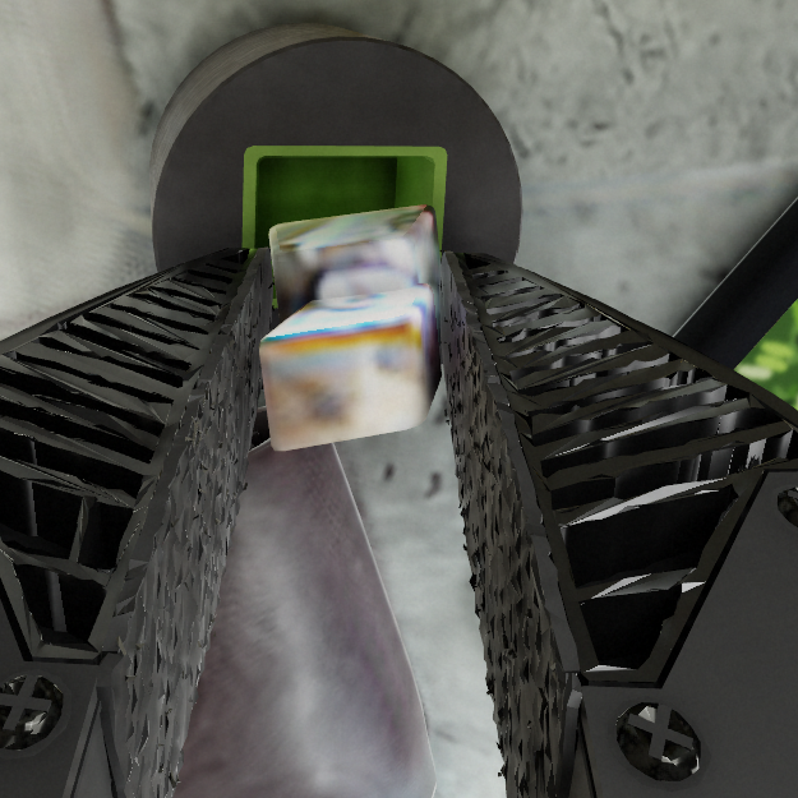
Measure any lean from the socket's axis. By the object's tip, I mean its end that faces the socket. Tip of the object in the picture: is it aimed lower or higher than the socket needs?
lower
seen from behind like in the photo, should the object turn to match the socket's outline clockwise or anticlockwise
clockwise
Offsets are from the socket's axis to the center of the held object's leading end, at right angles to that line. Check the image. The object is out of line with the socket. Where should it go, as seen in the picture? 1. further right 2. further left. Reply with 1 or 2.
2
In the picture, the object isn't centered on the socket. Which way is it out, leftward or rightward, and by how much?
Rightward, 0.9 mm
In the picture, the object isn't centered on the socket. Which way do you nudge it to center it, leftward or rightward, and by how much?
Leftward, 0.9 mm
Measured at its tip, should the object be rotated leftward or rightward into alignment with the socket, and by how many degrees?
Leftward, 5°
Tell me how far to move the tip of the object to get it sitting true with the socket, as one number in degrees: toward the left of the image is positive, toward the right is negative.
5°
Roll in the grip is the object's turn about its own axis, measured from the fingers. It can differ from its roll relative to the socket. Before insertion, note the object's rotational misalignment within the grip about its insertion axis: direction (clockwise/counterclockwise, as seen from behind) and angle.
Counterclockwise, 7°
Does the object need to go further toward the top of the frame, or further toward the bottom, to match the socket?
Further toward the top
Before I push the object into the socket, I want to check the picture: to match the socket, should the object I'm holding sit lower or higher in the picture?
higher
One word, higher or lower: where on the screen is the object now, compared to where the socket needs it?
lower
